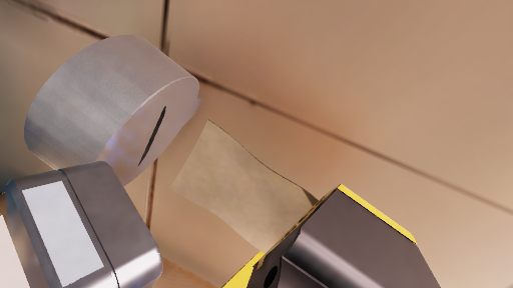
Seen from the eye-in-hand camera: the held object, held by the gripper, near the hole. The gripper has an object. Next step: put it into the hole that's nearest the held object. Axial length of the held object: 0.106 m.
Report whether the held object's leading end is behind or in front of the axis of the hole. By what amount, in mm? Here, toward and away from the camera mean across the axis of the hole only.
in front, 31 mm
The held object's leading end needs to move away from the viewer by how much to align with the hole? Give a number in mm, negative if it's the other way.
31
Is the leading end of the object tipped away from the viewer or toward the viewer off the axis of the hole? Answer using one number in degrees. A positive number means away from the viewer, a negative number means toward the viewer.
-0.5
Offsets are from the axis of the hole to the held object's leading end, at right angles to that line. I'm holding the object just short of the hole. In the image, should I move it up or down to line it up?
down
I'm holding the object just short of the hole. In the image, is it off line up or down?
up
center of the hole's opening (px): (152,137)
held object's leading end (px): (188,154)
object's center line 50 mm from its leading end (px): (261,209)
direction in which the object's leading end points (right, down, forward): [-0.80, -0.60, -0.04]
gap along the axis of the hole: 30 mm
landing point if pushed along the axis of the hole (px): (144,121)
